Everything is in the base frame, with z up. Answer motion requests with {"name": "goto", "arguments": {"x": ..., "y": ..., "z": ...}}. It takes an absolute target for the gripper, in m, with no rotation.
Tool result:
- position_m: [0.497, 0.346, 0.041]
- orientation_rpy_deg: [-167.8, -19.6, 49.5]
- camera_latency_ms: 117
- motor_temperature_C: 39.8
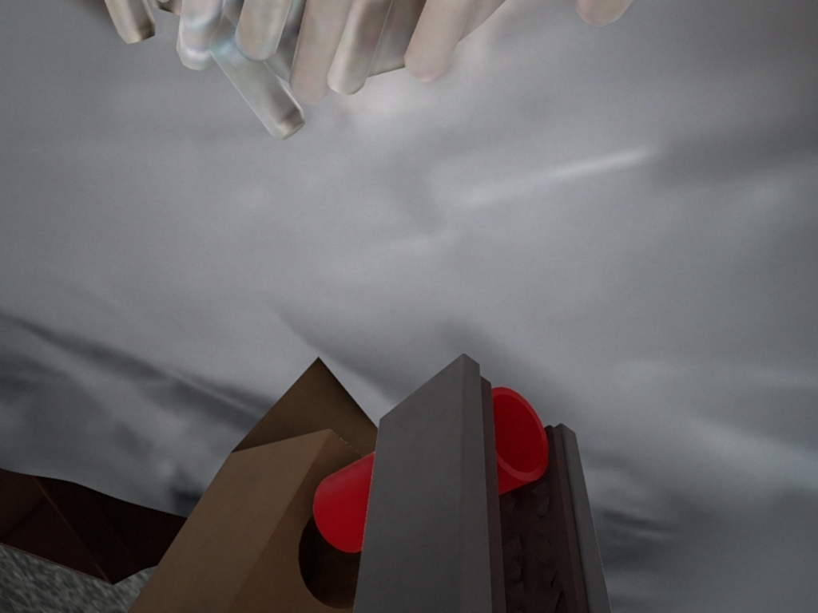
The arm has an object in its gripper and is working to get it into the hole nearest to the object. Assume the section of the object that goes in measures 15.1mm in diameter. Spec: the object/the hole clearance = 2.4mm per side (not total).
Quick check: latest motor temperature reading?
39.8 C

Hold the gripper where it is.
{"name": "goto", "arguments": {"x": 0.497, "y": 0.346, "z": 0.041}}
